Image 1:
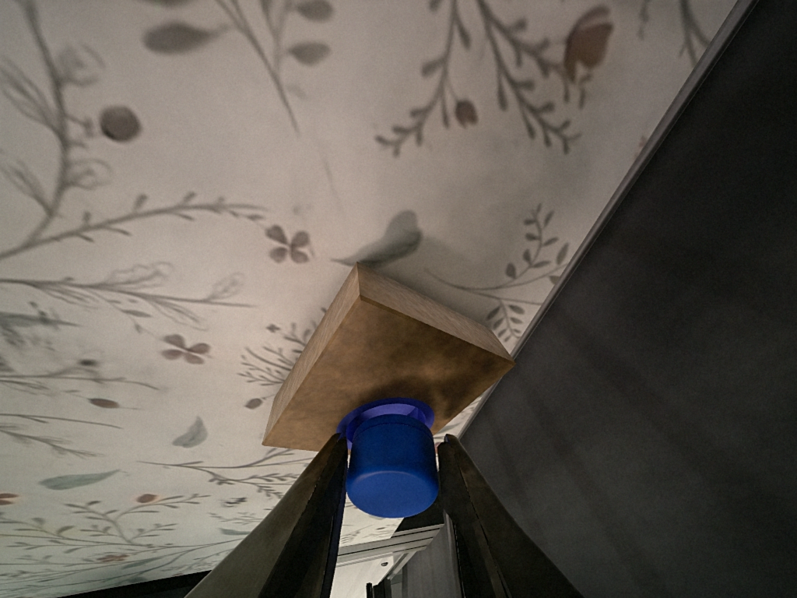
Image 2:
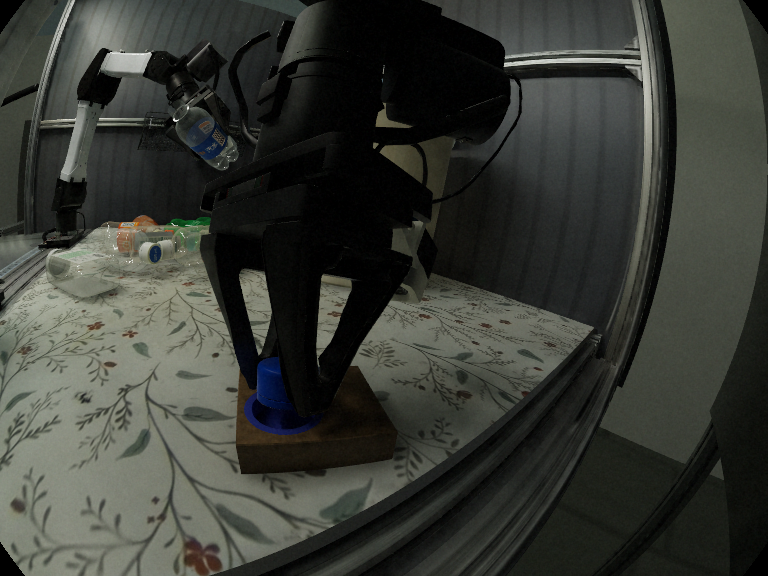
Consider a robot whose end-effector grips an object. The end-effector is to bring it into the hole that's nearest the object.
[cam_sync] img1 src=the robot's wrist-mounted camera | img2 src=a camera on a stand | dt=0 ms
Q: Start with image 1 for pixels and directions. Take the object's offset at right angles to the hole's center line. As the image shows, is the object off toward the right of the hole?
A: Yes

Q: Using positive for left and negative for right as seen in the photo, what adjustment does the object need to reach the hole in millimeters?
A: +1.7 mm

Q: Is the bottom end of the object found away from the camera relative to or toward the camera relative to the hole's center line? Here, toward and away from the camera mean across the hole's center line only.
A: Toward

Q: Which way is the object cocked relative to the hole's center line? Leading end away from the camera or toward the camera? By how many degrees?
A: Away, 11°

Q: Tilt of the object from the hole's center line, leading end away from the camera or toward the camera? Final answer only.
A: Away

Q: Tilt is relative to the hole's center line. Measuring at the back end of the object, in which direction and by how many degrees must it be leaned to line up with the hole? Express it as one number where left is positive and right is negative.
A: -10°

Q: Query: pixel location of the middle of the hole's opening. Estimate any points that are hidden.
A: (386, 427)

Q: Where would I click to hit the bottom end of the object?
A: (393, 441)

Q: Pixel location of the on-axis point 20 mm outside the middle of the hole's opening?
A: (395, 487)

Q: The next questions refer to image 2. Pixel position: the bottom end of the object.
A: (288, 398)

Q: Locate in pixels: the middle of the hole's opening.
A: (283, 408)

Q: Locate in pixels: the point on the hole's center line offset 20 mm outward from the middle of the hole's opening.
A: (283, 373)

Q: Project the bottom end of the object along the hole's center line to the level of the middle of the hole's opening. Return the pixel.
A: (288, 408)

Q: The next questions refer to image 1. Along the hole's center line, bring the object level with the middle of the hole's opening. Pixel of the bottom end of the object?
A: (390, 425)
